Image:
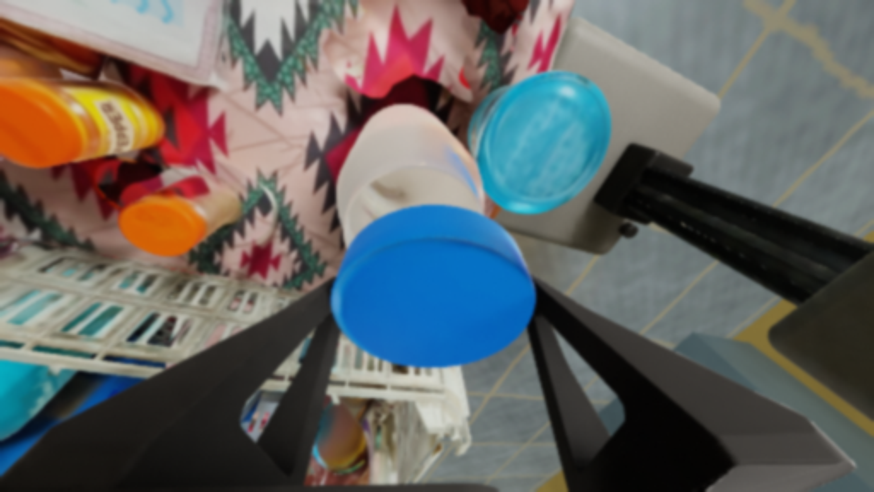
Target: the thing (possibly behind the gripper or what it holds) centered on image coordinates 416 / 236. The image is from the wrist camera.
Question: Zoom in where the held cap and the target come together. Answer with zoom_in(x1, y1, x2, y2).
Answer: zoom_in(290, 130, 570, 410)
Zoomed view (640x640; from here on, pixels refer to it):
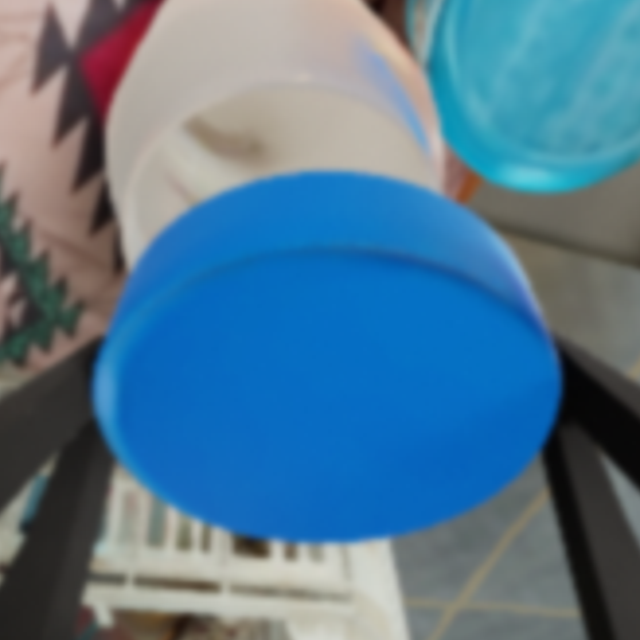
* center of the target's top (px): (289, 242)
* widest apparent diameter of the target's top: 328 px
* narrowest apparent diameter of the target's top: 283 px
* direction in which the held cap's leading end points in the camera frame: [-0.02, -0.61, 0.79]
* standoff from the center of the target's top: 29 mm
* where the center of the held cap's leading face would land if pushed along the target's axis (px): (312, 268)
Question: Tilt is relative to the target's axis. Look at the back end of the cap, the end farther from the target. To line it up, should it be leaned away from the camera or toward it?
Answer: Toward it
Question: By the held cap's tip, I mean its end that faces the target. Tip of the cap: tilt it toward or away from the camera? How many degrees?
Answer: Away, 4.2°
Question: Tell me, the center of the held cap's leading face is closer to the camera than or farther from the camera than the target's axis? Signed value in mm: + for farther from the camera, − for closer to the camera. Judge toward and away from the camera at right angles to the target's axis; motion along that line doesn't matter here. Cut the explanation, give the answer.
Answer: 8
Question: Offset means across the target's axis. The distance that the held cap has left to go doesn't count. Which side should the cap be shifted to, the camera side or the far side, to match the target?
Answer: The camera side, 8 mm.
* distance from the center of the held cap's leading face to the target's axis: 9 mm
